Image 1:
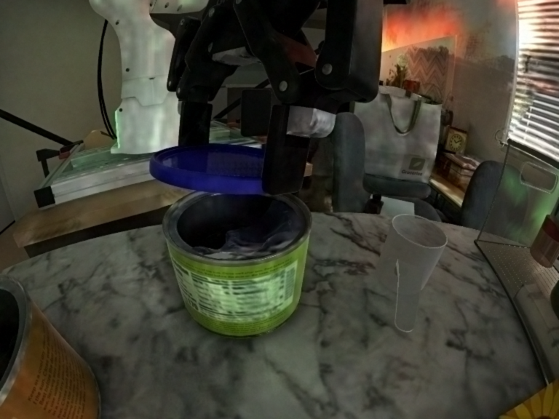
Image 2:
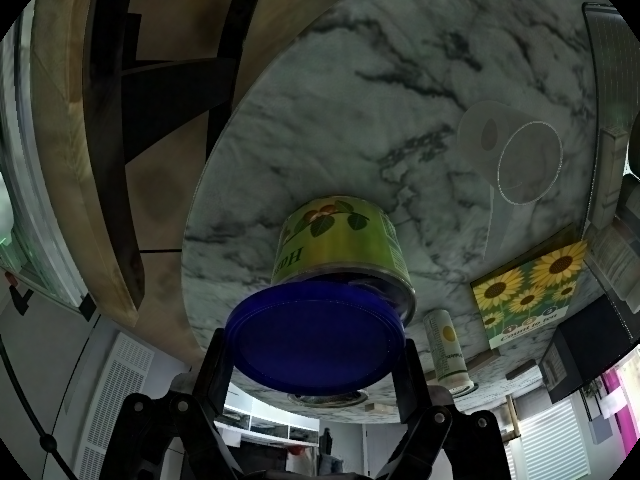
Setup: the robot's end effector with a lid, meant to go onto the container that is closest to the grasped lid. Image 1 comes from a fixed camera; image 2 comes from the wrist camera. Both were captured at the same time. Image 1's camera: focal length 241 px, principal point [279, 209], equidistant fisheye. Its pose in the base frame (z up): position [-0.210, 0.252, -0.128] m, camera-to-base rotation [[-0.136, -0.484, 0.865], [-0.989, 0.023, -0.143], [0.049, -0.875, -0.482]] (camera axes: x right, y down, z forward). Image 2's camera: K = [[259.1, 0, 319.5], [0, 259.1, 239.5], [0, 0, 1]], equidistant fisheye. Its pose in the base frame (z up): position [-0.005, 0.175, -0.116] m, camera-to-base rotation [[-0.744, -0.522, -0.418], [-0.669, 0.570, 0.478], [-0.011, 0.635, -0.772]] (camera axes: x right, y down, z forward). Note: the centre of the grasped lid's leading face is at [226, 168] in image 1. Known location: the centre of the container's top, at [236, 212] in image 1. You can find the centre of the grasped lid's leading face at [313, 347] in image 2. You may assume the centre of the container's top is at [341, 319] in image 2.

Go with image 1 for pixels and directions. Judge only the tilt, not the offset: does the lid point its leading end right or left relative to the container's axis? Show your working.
Leading end at [226, 168]
10 mm back along its center line: [227, 151]
If it were straight, that would be at [225, 152]
The difference has a component of 2.0 px right
At about 1.78 px/mm, that's 2.0 / 1.78 = 1.1 mm
Its back end leans asin(1.1 / 10) = 6° that way, so its leading end points left
Final answer: left
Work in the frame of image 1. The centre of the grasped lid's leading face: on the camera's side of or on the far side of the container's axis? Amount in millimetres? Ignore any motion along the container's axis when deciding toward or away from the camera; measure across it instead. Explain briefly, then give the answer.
Image 1: leading end at [226, 168], container at [236, 212]
Image 2: leading end at [313, 347], container at [341, 319]
Let g be the gap along the axis, d the offset away from image 1's camera, and s the offset to the right in image 1
s ≈ -4.9 mm
In image 1 it looks 24.9 mm out along the axis: 0.87 g + 0.49 d + 0.01 s = 24.9
In image 2 it looks 13.4 mm out along the axis: 0.84 g - 0.38 d - 0.39 s = 13.4
Solving: g = 20.4 mm, d = 14.8 mm
Final answer: 14.8 mm to the far side
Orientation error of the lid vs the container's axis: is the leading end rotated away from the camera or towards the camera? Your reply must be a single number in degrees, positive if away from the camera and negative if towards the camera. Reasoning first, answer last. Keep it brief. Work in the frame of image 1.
If it were straight, the lid would be seen about 71° from end-on
It's seen about 75° from end-on
Its back end leans 75 - 71 = 4° away from the camera, so its leading end points towards the camera
Final answer: -4
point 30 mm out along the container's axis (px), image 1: [235, 160]
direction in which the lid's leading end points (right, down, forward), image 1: [-0.14, 0.91, 0.39]
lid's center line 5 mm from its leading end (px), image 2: [313, 356]
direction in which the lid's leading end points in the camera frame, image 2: [0.01, -0.52, 0.85]
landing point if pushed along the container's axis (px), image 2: [314, 313]
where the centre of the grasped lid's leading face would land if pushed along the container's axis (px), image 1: [227, 200]
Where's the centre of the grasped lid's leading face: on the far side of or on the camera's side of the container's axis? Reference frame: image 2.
camera's side
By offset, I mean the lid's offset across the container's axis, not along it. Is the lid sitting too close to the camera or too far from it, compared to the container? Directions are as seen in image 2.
Too close
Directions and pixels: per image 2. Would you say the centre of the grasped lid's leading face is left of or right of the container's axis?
left
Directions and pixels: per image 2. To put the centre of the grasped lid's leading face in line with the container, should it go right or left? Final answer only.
right
